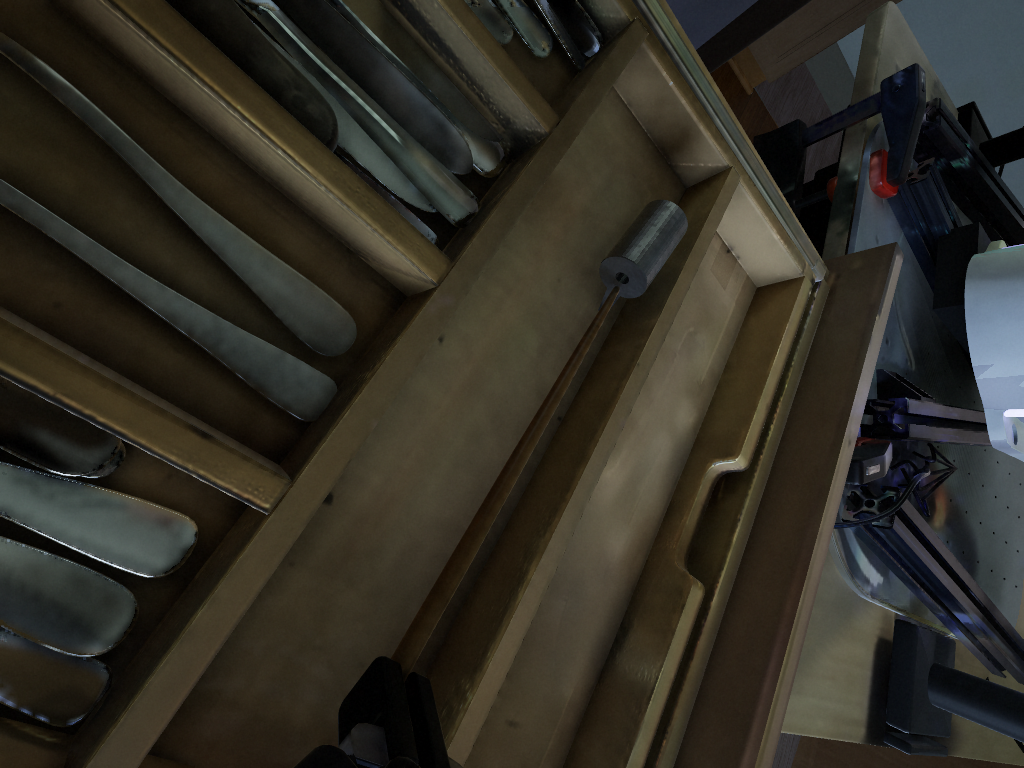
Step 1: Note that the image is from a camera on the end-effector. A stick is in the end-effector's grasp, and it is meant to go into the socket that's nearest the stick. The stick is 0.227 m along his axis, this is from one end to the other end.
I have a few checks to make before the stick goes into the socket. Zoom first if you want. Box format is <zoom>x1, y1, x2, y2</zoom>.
<zoom>560, 250, 660, 350</zoom>
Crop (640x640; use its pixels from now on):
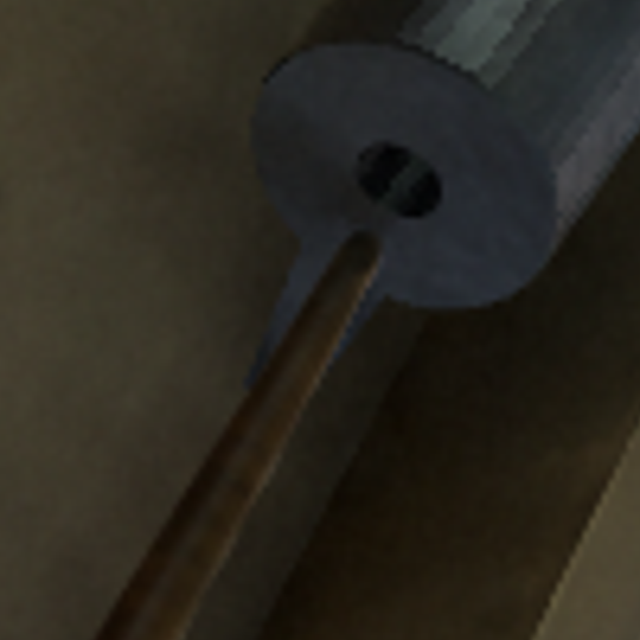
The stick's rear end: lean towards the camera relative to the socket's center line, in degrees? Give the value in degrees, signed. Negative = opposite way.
2
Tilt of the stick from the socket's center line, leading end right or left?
Left
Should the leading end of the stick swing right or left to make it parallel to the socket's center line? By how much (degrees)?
Right, 5°
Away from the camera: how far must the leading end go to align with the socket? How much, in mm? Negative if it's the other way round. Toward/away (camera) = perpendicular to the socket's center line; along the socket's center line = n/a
-3.7
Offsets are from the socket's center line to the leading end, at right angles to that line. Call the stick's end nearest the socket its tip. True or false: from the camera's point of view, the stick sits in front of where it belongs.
False
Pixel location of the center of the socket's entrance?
[398, 180]
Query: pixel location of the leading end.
[367, 240]
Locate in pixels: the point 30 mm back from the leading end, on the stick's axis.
[209, 517]
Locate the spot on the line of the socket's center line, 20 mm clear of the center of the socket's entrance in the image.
[272, 351]
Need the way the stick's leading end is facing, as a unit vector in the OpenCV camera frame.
[0.48, -0.77, 0.42]
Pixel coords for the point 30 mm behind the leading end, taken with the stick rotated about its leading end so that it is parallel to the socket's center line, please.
[174, 502]
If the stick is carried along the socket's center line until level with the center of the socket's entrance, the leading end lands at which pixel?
[387, 213]
